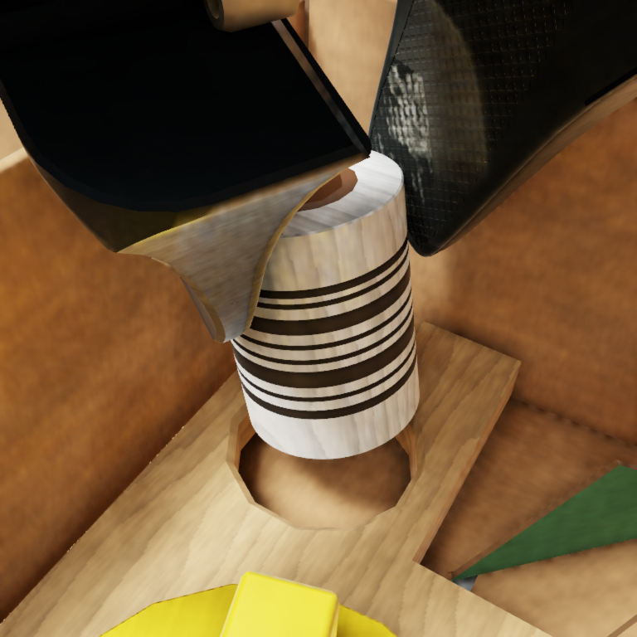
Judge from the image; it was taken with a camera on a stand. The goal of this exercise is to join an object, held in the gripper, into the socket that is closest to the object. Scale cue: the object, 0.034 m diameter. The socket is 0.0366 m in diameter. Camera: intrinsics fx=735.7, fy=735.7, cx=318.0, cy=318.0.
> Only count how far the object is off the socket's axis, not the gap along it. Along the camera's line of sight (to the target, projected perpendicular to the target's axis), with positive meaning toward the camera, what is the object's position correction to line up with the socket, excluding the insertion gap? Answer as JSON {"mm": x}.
{"mm": 4.8}
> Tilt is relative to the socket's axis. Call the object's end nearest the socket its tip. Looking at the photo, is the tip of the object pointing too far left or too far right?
It's pointing too far right.
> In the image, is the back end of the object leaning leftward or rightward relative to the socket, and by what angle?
Leftward, 10°
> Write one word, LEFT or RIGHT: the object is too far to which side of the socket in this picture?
RIGHT
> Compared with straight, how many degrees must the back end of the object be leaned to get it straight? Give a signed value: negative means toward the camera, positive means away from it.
-9°
